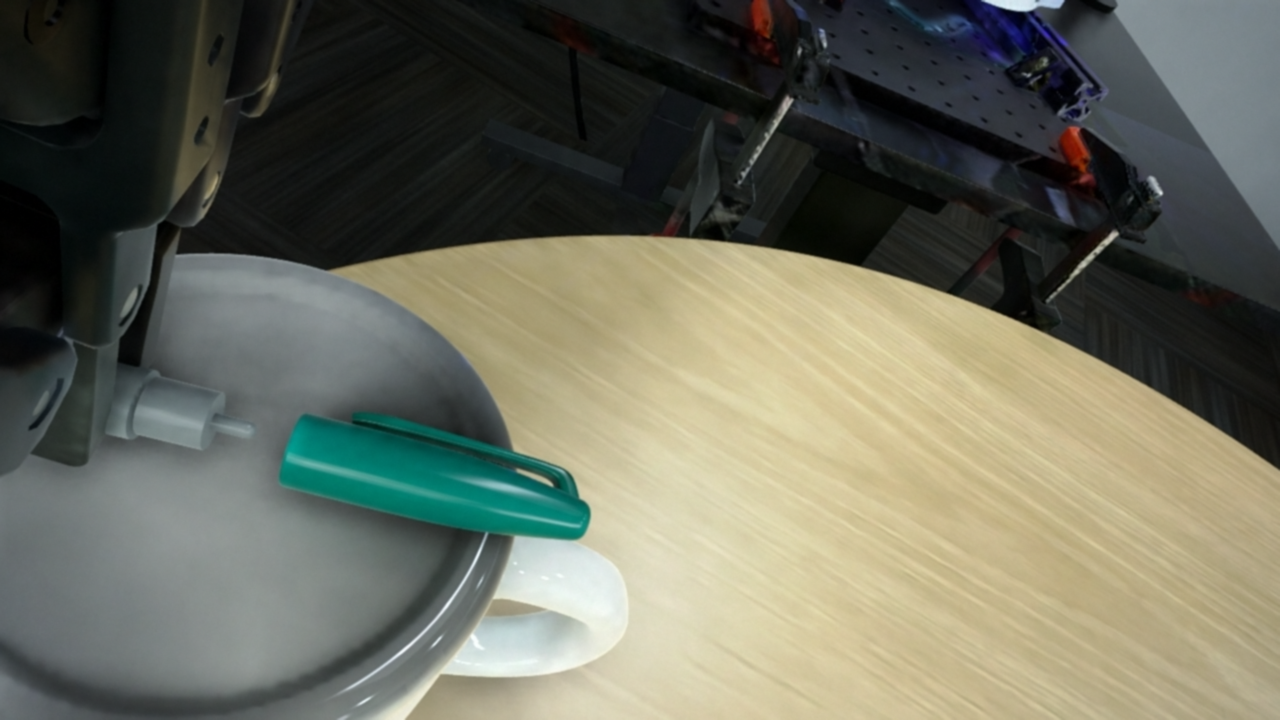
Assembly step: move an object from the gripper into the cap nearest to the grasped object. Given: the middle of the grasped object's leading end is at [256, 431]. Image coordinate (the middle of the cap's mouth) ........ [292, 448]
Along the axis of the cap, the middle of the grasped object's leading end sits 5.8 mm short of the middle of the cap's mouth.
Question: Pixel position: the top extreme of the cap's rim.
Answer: [302, 416]
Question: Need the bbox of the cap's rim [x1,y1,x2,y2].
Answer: [280, 416, 303, 480]
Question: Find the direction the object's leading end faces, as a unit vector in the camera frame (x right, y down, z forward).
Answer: [0.93, 0.28, 0.23]
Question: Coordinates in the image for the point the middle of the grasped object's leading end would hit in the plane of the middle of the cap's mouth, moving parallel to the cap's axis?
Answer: [293, 441]
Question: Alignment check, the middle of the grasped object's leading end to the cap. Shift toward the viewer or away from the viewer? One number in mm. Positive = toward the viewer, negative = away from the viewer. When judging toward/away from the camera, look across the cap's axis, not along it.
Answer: -1.4
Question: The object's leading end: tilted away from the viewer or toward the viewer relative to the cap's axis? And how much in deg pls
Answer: 0°
